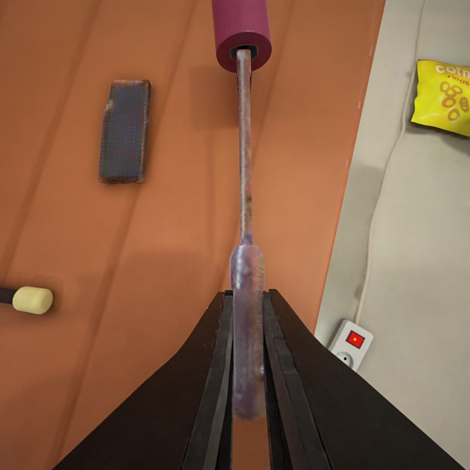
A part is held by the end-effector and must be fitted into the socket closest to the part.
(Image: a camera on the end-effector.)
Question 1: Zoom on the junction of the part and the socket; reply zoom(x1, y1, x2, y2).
zoom(160, 0, 280, 120)
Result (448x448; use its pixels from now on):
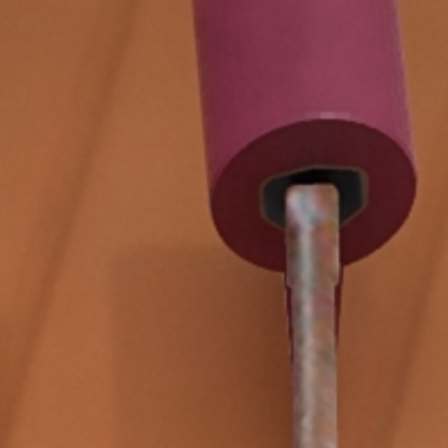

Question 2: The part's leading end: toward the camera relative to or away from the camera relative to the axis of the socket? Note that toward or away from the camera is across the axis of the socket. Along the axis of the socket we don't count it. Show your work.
Leading end at (311, 191), socket at (313, 203)
Gap along the axis ≈ 1.4 mm
Pushed straight in, it lands at (310, 178)
Its miss has a component of 25.4 px toward the camera
Scale that way ≈ 7.36 px/mm
Offset = 25.4 / 7.36 = 3.5 mm
=> Toward

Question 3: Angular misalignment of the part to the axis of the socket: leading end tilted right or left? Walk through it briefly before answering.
Leading end at (311, 191)
20 mm back along its center line: (314, 378)
If it were straight, that would be at (330, 377)
The difference has a component of 15.5 px left
At about 10.25 px/mm, that's 15.5 / 10.25 = 1.5 mm
Its back end leans asin(1.5 / 20) = 4° that way, so its leading end points right
=> Right
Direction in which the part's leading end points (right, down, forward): [-0.01, -0.99, 0.13]
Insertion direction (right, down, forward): [-0.09, -0.99, 0.13]
